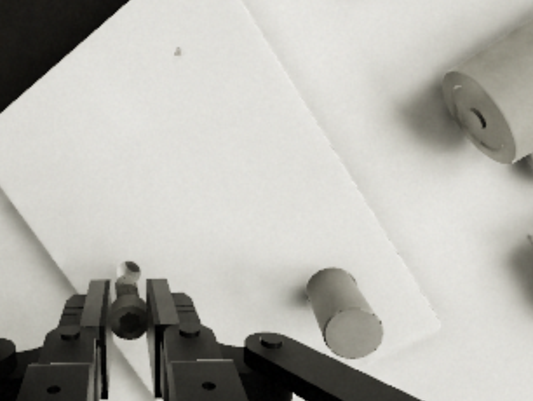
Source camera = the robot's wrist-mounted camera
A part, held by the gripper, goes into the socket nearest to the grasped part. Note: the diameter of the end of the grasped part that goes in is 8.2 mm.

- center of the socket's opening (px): (128, 272)
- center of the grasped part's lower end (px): (126, 284)
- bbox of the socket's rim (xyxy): [117, 261, 140, 283]
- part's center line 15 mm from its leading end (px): (128, 303)
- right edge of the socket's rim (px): (140, 273)
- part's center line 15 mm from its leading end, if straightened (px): (116, 299)
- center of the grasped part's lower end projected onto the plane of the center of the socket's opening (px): (129, 279)
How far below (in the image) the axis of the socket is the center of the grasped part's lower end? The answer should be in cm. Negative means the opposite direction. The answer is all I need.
0.27
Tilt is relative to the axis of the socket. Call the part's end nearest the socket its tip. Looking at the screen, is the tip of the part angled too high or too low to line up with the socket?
Too high
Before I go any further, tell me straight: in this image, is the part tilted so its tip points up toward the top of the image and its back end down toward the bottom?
Yes
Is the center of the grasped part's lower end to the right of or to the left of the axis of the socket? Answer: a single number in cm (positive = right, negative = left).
0.05
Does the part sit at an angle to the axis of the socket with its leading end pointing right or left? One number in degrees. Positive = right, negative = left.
-15
